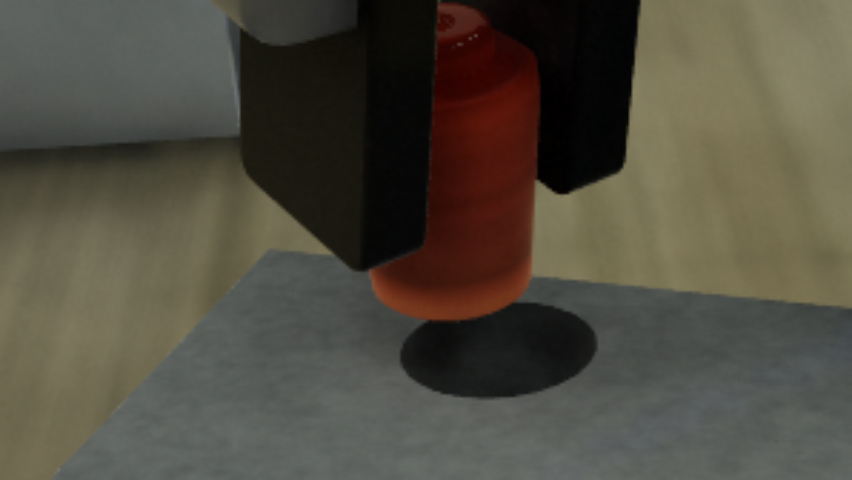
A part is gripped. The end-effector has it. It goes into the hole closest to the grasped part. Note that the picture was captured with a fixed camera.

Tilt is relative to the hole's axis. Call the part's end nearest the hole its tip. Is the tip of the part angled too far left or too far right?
Too far left

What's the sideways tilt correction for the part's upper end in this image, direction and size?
Left, 1.6°

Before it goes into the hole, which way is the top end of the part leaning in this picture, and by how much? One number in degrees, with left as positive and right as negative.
-1.6°

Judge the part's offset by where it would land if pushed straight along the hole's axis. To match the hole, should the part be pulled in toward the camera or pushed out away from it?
Pulled in

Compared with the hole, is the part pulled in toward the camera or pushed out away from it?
Pushed out

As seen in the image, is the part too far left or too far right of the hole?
Too far left

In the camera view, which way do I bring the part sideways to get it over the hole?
To the right

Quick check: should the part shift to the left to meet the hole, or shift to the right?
It should shift to the right.

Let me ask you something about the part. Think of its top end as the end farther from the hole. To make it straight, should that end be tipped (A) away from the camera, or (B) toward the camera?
A
